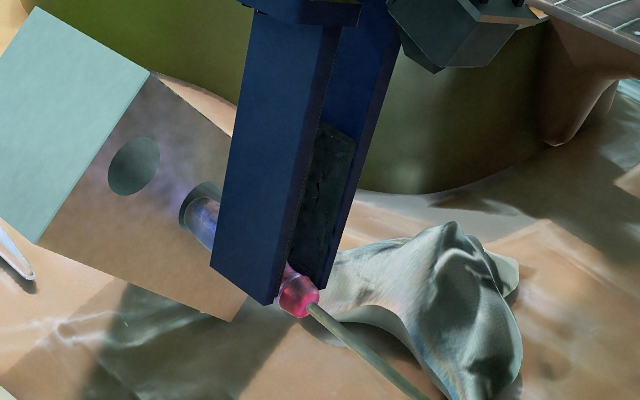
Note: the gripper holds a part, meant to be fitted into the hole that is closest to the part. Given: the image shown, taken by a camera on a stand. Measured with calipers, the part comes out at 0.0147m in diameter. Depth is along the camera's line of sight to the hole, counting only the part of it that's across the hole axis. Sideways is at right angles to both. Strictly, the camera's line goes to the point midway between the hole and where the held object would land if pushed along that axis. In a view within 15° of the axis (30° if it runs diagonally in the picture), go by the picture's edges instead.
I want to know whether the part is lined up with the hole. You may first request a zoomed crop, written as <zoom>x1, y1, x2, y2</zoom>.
<zoom>130, 160, 240, 270</zoom>
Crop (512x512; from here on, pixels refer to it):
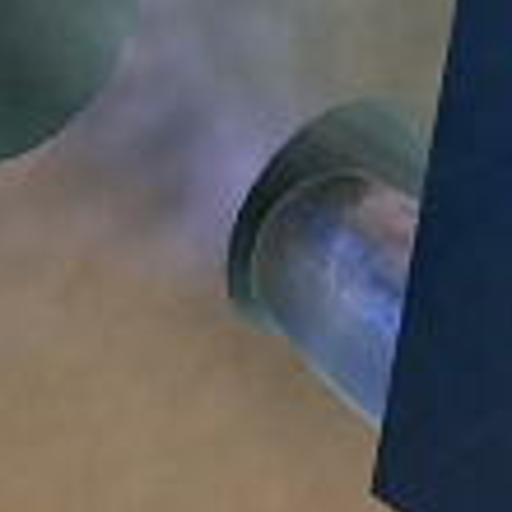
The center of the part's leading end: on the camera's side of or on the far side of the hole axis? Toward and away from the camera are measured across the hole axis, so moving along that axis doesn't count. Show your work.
Leading end at (306, 231), hole at (328, 218)
Gap along the axis ≈ 3.1 mm
Pushed straight in, it lands at (278, 212)
Its miss has a component of 44.1 px towards the camera
Scale that way ≈ 8.04 px/mm
Offset = 44.1 / 8.04 = 5.5 mm
So: Camera's side
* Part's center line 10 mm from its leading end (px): (391, 303)
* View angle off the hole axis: 54°
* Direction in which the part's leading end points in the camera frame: [-0.69, -0.51, 0.51]
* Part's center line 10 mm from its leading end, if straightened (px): (399, 294)
